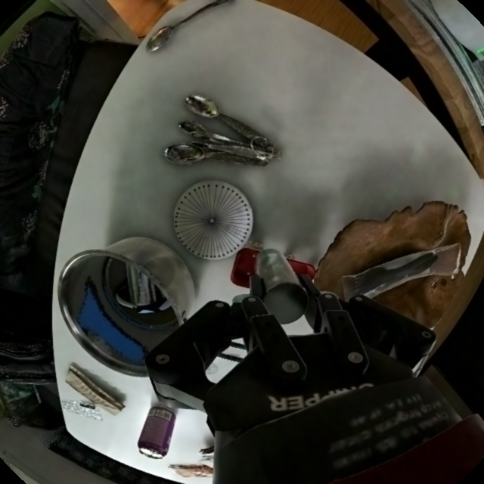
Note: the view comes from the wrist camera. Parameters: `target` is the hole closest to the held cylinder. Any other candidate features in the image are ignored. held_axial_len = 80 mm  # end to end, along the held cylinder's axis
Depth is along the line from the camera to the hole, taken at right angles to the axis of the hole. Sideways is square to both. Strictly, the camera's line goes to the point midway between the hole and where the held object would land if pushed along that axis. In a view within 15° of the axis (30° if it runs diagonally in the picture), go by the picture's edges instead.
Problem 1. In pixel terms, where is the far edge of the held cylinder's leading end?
(274, 278)
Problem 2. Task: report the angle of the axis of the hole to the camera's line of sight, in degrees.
24.1
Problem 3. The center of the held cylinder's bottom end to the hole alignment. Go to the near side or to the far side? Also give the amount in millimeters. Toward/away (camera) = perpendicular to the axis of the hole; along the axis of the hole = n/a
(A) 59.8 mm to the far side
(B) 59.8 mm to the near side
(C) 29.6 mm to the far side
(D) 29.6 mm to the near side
C
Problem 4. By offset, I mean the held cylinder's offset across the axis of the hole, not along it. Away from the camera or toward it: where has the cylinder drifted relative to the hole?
Toward it
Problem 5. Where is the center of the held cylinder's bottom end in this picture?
(270, 264)
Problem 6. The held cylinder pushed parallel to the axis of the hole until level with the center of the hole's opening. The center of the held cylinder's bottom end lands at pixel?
(266, 253)
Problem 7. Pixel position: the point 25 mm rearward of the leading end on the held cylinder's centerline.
(273, 273)
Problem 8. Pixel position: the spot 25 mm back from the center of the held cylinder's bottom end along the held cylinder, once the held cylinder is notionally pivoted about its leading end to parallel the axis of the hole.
(273, 273)
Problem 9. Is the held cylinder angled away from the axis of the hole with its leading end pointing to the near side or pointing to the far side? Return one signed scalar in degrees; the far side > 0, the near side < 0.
0.1
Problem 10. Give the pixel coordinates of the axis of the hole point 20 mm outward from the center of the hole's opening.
(276, 282)
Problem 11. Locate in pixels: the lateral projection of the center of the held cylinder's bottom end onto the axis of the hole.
(278, 289)
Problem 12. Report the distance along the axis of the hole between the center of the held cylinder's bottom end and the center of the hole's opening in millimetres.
Can't tell exactly at this size: roughly 28 to 55 mm. A closer look would settle it.
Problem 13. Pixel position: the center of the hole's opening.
(273, 275)
